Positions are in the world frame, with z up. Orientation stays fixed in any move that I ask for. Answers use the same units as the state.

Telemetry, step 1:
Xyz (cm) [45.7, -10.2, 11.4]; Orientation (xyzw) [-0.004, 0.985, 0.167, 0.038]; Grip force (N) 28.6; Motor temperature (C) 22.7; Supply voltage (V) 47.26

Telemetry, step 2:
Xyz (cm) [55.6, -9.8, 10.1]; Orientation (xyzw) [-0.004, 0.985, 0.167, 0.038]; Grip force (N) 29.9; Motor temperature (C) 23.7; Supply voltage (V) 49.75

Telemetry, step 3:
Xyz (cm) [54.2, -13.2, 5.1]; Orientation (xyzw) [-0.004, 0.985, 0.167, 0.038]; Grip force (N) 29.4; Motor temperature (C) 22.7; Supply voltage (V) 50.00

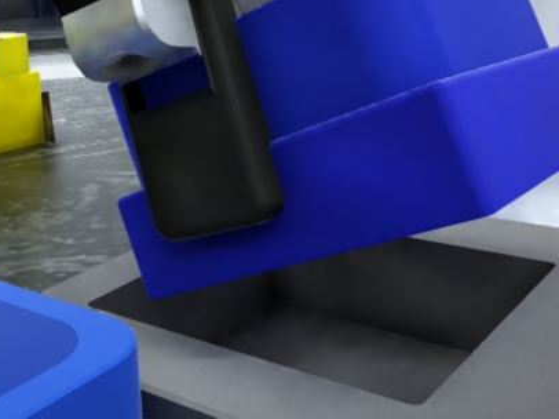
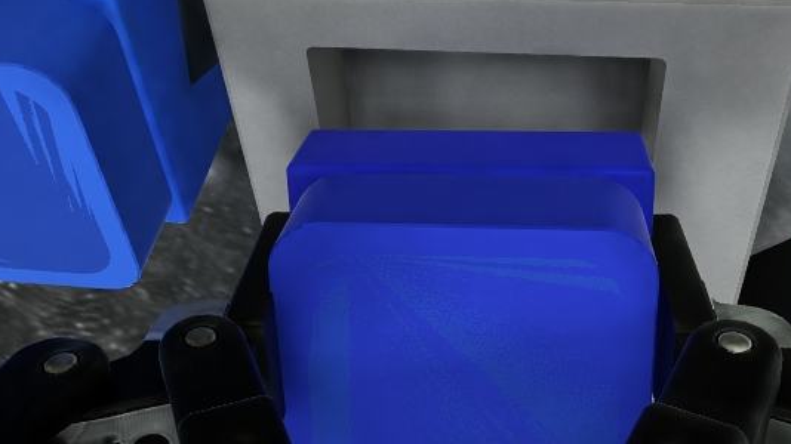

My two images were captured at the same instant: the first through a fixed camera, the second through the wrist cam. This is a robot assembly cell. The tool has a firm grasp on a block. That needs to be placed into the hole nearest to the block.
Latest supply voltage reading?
50.00 V
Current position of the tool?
[54.2, -13.2, 5.1]
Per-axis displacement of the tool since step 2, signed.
[-1.4, -3.4, -5.0]
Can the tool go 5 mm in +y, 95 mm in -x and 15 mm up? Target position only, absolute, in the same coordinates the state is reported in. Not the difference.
[44.7, -12.7, 6.6]
